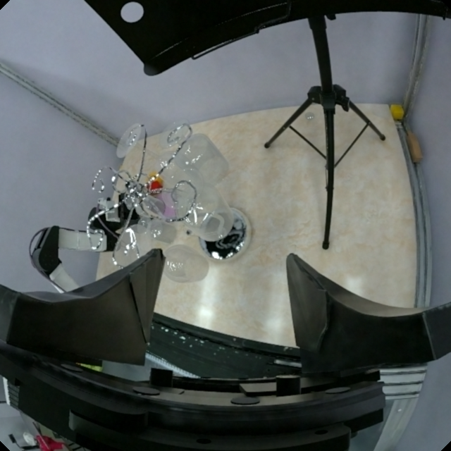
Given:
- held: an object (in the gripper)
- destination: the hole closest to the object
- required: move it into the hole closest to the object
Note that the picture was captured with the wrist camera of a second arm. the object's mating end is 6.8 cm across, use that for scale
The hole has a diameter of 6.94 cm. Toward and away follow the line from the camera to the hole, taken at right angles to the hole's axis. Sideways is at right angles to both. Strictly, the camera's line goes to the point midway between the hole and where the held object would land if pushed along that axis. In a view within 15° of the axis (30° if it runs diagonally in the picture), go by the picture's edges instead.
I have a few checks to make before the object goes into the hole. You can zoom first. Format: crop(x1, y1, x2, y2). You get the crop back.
crop(100, 160, 200, 260)
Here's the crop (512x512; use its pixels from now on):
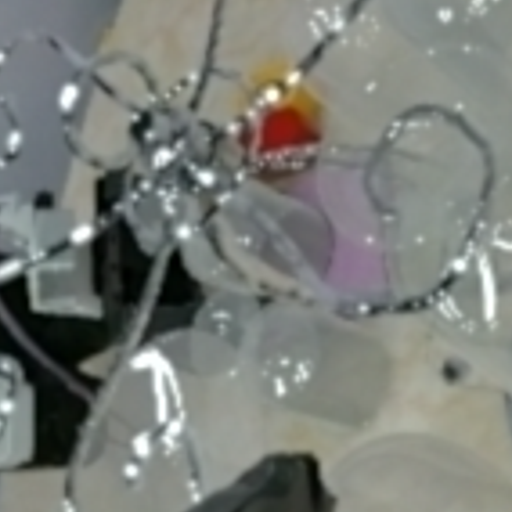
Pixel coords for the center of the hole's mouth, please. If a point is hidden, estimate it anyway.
[294, 256]
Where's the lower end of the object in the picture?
[292, 255]
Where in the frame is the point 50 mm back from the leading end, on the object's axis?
[239, 235]
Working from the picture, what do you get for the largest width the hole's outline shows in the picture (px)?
106 px
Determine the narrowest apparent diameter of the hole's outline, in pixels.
71 px
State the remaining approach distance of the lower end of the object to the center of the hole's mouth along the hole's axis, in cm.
Can't tell exactly from this far: probably 0 to 2.3 cm. A closer look would settle it.
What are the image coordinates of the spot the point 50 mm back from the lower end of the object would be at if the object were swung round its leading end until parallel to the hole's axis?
[240, 231]
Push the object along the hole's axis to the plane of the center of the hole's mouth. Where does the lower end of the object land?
[294, 256]
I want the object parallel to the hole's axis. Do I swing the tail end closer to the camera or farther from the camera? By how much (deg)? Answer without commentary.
farther, 1 degree
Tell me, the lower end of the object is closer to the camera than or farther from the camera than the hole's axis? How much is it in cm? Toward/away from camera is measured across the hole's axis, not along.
Hard to tell from this view: somewhere between 0.4 cm closer and 1.1 cm farther. A closer look or another angle would help.
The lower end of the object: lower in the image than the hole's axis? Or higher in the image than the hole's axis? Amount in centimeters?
Hard to tell from this view: somewhere between 0.7 cm higher and 0.3 cm lower. I'd look again from closer, or from another side.
